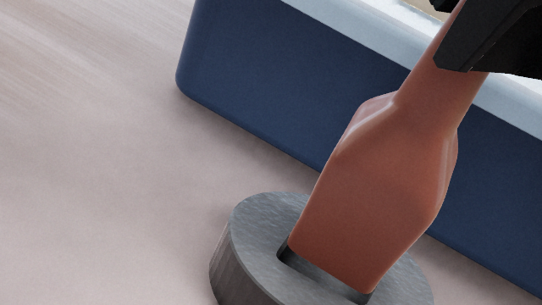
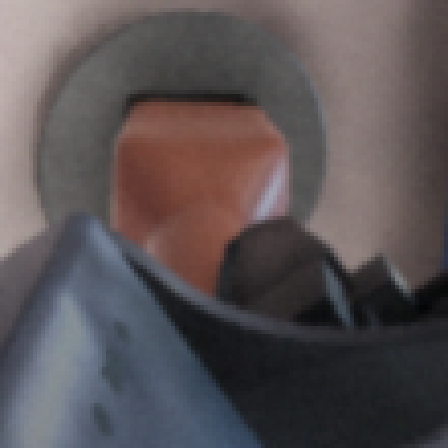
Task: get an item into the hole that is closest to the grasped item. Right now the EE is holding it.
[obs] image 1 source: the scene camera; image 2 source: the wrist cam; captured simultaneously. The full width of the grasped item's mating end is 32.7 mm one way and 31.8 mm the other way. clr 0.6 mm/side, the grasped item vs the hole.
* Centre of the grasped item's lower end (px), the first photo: (342, 242)
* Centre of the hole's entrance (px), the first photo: (333, 259)
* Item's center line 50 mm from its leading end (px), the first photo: (412, 133)
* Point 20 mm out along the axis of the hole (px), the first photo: (359, 211)
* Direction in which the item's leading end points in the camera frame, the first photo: [-0.34, 0.68, 0.65]
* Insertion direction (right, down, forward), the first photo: [-0.38, 0.81, 0.45]
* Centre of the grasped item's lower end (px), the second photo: (196, 166)
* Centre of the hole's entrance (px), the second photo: (189, 159)
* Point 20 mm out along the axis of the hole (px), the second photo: (210, 178)
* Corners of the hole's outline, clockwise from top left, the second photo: (124, 90), (259, 94), (250, 224), (116, 226)
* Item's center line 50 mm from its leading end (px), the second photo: (199, 239)
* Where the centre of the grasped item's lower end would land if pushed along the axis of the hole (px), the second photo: (188, 159)
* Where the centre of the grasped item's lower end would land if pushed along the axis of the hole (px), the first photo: (333, 259)

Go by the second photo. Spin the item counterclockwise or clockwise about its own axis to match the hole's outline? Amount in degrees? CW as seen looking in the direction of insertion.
Clockwise, 2 deg

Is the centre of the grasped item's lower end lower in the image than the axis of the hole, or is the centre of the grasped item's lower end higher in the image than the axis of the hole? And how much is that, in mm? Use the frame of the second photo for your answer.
Lower, 0.1 mm

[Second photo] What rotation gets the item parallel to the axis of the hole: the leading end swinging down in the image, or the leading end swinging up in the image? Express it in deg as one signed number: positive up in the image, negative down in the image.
-2

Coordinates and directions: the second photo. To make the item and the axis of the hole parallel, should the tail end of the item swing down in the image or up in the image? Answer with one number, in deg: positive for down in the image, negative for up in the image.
-2
